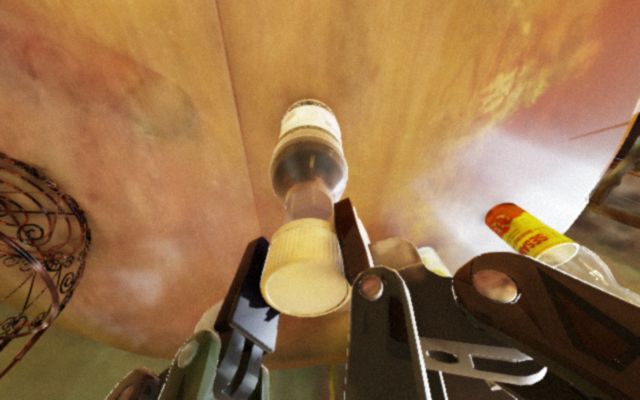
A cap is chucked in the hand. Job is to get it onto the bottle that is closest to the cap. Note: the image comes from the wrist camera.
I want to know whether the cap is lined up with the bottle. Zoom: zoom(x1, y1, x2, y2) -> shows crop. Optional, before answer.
zoom(240, 180, 390, 330)
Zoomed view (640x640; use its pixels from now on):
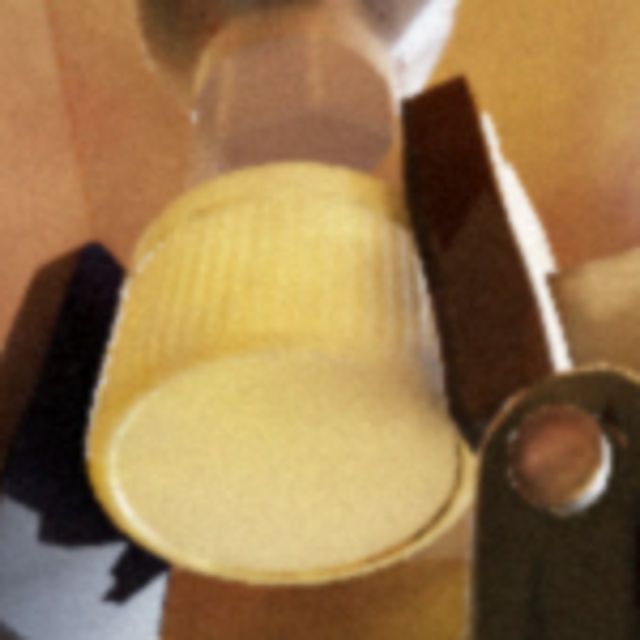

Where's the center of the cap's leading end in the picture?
(295, 298)

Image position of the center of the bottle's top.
(309, 207)

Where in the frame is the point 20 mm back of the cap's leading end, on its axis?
(294, 480)

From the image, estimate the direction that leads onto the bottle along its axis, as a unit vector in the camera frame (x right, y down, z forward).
[-0.05, -0.53, 0.85]

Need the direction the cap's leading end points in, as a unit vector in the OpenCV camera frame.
[-0.04, -0.51, 0.86]

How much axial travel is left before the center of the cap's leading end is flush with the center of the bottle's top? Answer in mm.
11.7 mm

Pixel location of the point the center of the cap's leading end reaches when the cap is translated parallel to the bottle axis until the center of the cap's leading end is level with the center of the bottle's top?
(294, 220)

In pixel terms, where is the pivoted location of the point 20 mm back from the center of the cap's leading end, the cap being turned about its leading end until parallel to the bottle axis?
(298, 483)

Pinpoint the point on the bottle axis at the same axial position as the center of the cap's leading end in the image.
(312, 284)

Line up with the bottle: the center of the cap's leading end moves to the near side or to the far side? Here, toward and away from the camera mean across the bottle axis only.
near side

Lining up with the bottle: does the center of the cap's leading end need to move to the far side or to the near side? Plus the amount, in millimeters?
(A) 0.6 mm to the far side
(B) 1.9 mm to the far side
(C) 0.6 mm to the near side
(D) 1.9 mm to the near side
D

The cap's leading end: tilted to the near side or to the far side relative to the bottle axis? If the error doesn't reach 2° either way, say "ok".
ok

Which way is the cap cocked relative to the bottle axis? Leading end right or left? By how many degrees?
right, 1°
